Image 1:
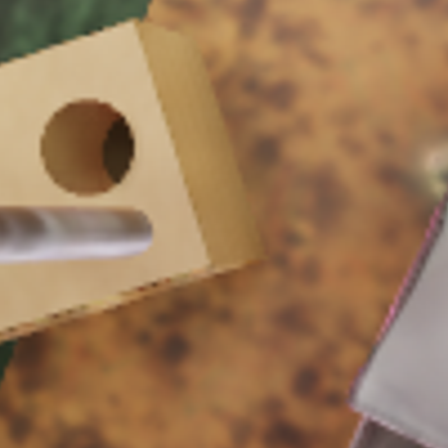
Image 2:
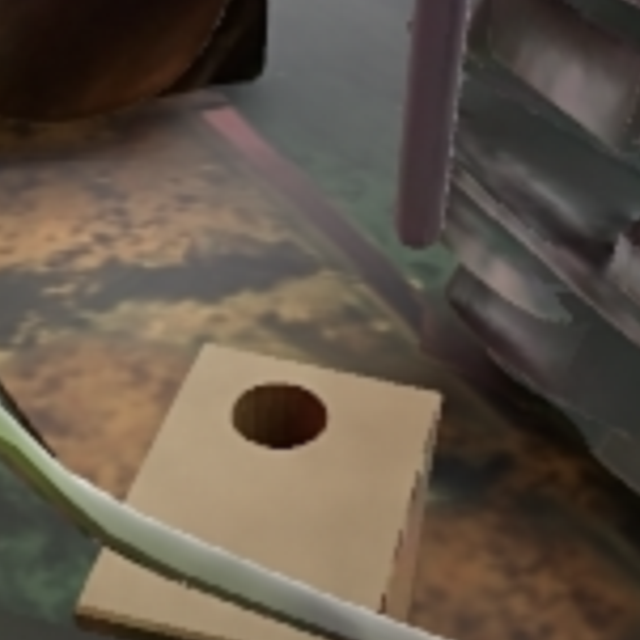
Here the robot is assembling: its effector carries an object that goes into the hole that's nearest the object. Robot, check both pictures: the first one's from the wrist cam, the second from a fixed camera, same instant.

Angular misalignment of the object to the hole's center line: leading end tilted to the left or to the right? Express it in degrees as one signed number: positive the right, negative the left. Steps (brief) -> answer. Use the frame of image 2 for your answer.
Leading end at (417, 235)
20 mm back along its center line: (434, 72)
If it were straight, that would be at (445, 65)
The difference has a component of 11.2 px to the left
At about 10.44 px/mm, that's 11.2 / 10.44 = 1.1 mm
Its tail end leans asin(1.1 / 20) = 3° that way, so its leading end points to the right
Final answer: 3

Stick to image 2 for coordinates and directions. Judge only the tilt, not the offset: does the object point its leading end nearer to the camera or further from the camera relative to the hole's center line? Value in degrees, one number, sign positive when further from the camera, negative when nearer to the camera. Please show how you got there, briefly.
Leading end at (417, 235)
20 mm back along its center line: (434, 72)
If it were straight, that would be at (445, 65)
The difference has a component of 7.5 px nearer to the camera
At about 4.59 px/mm, that's 7.5 / 4.59 = 1.6 mm
Its tail end leans asin(1.6 / 20) = 5° that way, so its leading end points further from the camera
Final answer: 5

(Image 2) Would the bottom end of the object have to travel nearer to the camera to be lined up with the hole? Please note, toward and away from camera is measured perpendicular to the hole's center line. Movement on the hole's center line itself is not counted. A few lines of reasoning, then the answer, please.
Image 2: leading end at (417, 235), hole at (279, 415)
Image 1: leading end at (133, 232), hole at (87, 147)
Let g be the gap along the axis, d the offset away from image 2's camera, and s the offset to the right in image 2
s ≈ 12.8 mm
In image 2 it looks 19.5 mm out along the axis: 0.74 g + 0.67 d - 0.04 s = 19.5
In image 1 it looks -5.5 mm out along the axis: 0.22 g - 0.82 d - 0.53 s = -5.5
Solving: g = 22.9 mm, d = 4.6 mm
Final answer: yes

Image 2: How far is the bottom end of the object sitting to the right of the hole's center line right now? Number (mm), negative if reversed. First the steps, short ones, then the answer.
Leading end at (417, 235), hole at (279, 415)
Gap along the axis ≈ 22.7 mm
Pushed straight in, it lands at (393, 398)
Its miss has a component of 112.0 px to the right
Scale that way ≈ 8.72 px/mm
Offset = 112.0 / 8.72 = 12.8 mm
Final answer: 12.8
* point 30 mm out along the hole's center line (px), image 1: (22, 141)
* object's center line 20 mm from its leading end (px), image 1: (71, 233)
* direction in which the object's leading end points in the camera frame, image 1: [0.34, 0.07, 0.94]
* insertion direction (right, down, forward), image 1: [0.25, 0.06, 0.97]
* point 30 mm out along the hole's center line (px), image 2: (296, 186)
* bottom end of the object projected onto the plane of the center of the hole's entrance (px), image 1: (174, 229)

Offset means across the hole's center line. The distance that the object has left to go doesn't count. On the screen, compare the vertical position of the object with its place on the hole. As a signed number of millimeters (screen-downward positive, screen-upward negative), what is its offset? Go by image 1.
+9.2 mm

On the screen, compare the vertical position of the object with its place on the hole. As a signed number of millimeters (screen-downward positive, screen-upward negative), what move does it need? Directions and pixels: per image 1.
-9.2 mm
